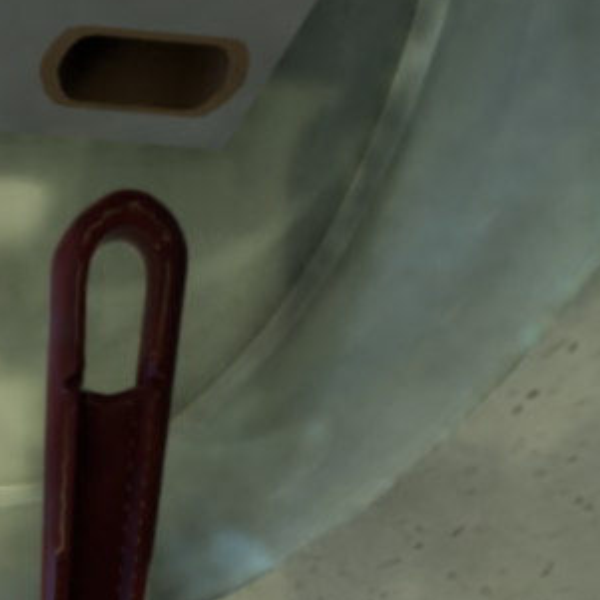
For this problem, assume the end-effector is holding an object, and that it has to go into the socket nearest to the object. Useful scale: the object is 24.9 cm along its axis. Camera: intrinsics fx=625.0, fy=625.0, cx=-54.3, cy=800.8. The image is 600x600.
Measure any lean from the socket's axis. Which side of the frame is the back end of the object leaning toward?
Right
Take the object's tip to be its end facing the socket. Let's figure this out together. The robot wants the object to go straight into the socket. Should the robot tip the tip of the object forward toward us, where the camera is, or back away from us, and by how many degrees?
Back away from us, 9.1 degrees.
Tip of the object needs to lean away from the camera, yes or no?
Yes
